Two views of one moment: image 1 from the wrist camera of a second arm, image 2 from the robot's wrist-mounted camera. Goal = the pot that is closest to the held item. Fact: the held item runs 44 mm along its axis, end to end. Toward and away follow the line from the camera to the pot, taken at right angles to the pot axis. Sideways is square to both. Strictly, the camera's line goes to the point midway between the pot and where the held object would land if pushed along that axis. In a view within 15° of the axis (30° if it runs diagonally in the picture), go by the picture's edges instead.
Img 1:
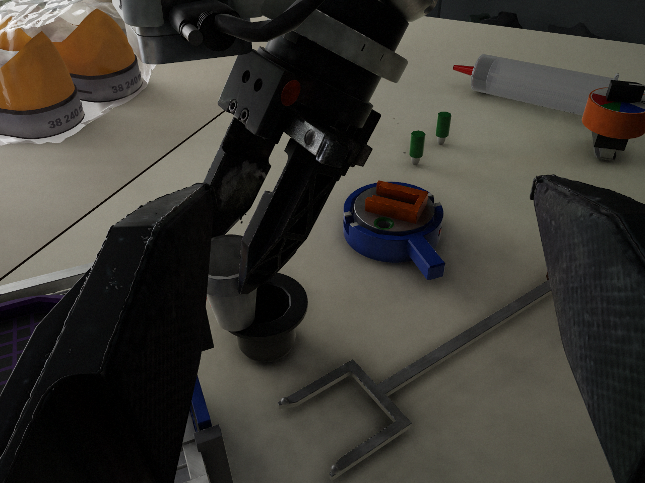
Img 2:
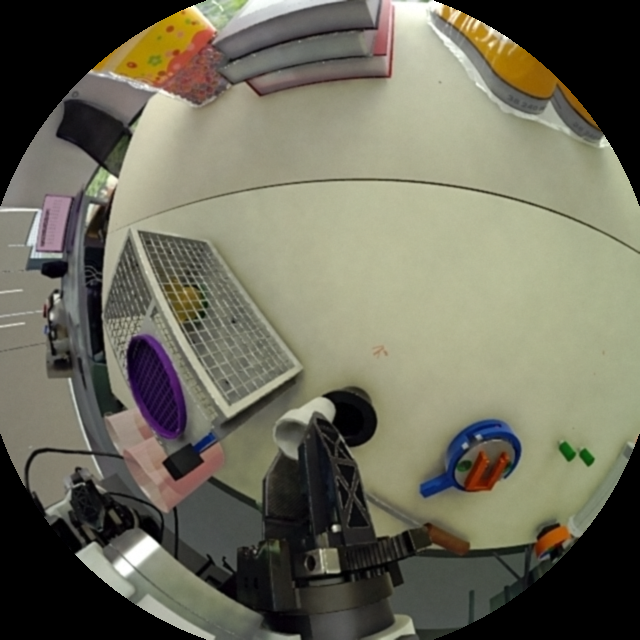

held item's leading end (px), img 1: (235, 317)
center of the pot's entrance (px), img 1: (262, 302)
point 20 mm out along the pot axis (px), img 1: (259, 275)
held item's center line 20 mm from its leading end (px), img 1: (231, 290)
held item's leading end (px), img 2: (322, 409)
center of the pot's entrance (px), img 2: (343, 421)
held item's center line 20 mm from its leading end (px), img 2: (312, 422)
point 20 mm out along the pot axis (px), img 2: (335, 435)
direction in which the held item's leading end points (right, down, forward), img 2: [0.36, -0.12, 0.92]
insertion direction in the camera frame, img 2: [0.35, -0.10, 0.93]
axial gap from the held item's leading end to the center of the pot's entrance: 1.2 mm
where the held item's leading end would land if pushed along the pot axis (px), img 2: (323, 408)
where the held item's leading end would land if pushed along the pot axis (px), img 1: (236, 318)
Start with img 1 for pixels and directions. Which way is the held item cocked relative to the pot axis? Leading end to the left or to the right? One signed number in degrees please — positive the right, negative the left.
0
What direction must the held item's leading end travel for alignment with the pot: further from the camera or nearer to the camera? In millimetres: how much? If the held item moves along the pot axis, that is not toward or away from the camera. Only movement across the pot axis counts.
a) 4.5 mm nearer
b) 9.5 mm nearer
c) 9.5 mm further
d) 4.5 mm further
c
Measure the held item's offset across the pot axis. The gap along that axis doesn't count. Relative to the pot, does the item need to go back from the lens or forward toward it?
Back from the lens, 9.5 mm.
